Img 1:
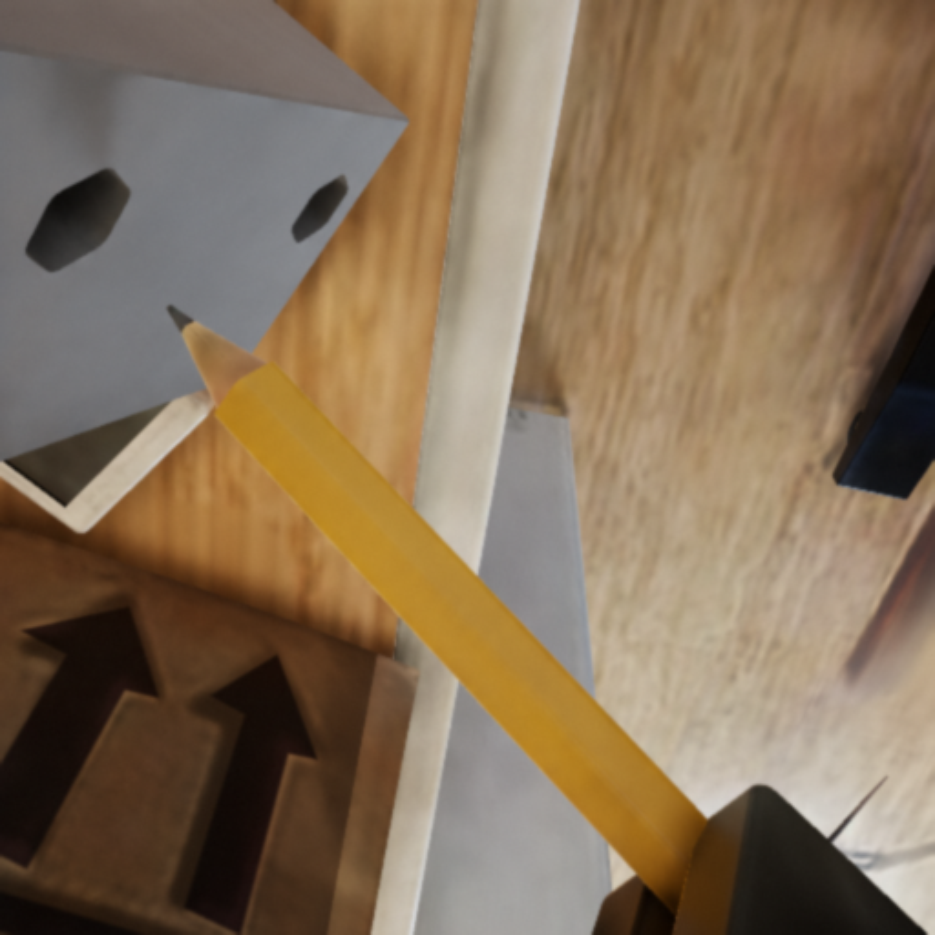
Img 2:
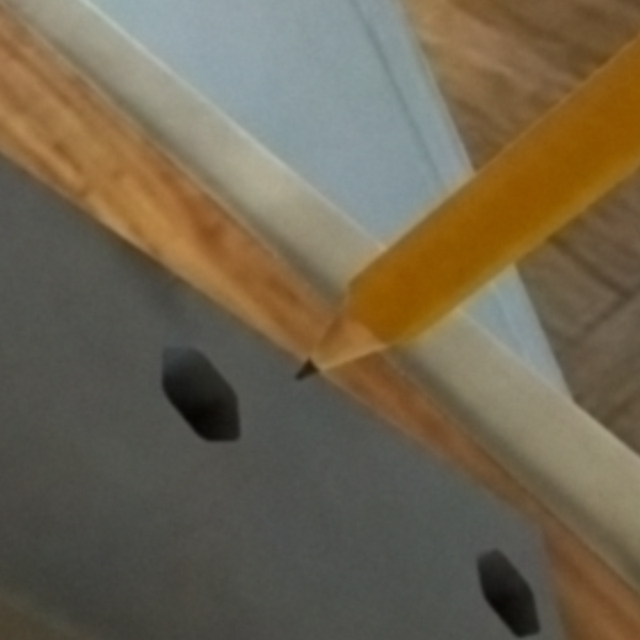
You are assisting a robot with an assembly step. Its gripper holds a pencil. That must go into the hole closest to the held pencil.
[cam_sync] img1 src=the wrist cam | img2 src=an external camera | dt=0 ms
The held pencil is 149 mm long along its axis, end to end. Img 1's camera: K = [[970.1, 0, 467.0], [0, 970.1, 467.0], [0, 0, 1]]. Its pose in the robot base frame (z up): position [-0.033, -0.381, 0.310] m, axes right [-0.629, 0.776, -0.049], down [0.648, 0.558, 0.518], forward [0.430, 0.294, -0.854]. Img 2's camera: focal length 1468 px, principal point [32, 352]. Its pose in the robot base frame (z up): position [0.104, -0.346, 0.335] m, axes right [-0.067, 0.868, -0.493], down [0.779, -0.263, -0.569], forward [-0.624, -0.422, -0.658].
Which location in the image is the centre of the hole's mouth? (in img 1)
[80, 221]
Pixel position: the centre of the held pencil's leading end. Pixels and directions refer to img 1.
[168, 306]
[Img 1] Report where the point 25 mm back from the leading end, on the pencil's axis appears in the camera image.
[343, 494]
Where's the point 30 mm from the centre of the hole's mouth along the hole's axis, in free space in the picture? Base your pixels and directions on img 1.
[324, 439]
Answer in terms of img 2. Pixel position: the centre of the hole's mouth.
[201, 393]
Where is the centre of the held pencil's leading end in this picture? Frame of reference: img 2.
[297, 378]
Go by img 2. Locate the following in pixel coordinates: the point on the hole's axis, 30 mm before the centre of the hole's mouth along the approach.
[439, 236]
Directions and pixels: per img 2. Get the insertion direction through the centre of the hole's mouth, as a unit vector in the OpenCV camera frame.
[-0.65, 0.49, 0.58]
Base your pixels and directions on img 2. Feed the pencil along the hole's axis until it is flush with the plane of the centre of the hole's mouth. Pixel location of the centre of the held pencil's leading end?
[224, 424]
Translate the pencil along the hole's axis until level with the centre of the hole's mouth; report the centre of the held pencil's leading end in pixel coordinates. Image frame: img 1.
[92, 238]
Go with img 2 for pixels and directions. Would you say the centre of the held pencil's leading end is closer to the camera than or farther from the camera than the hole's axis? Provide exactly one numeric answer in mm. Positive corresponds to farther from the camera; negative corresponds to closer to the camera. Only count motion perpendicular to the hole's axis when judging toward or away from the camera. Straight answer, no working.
0
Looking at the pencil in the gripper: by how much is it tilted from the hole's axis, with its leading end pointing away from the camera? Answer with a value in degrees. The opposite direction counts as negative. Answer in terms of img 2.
6
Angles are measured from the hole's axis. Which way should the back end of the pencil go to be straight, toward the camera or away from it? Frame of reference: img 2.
Away from the camera, by 6°.
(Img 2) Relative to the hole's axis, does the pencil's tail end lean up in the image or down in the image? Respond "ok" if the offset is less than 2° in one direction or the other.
Up
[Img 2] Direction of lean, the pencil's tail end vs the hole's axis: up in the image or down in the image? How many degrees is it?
6° up
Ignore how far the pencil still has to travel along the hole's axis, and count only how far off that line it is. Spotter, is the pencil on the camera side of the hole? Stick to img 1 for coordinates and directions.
No
